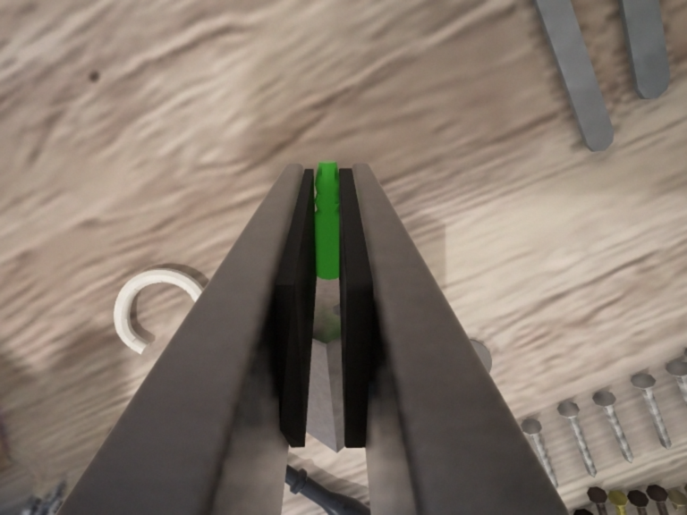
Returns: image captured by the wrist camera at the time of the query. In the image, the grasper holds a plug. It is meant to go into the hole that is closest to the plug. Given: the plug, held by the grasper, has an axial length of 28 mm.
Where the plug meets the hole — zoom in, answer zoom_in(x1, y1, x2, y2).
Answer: zoom_in(210, 150, 430, 370)
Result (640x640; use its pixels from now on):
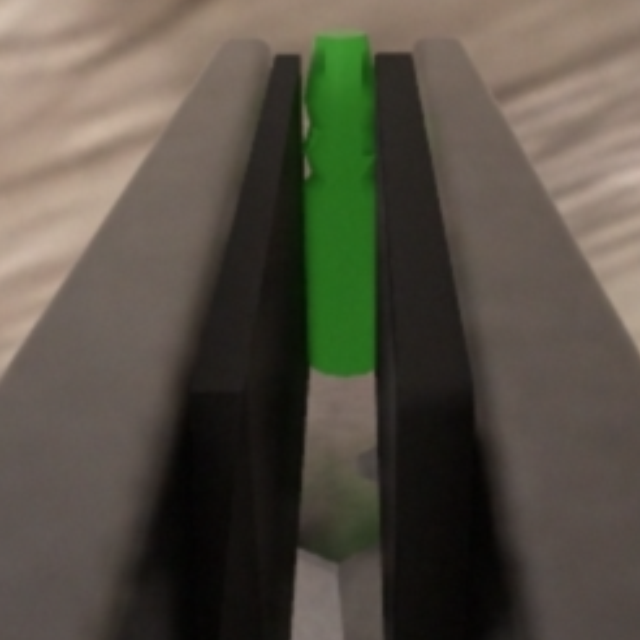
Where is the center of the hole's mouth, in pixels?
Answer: (406, 460)
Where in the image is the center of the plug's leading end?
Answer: (345, 359)
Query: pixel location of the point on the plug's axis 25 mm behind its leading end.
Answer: (341, 72)
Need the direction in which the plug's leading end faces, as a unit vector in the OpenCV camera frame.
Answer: [0.00, 0.91, 0.41]
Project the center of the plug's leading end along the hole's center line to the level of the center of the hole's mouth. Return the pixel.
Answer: (353, 440)
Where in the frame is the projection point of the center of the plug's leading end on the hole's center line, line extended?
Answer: (399, 375)
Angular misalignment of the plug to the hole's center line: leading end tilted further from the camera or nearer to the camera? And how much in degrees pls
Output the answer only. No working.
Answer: Further, 9.2 deg
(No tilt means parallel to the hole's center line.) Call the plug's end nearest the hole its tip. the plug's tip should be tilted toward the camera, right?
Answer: yes
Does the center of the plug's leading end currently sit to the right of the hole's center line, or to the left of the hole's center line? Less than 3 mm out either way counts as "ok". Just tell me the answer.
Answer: Left
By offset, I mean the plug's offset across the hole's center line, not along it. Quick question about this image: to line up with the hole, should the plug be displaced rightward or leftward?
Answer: It should be displaced rightward.
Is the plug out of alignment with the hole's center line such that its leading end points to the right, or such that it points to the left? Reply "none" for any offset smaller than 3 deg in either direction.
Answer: Left
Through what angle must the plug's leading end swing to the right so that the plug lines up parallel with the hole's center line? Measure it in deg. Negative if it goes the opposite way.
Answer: 4.4
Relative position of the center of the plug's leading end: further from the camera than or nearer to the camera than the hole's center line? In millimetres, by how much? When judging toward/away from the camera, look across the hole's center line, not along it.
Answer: Further, 6 mm
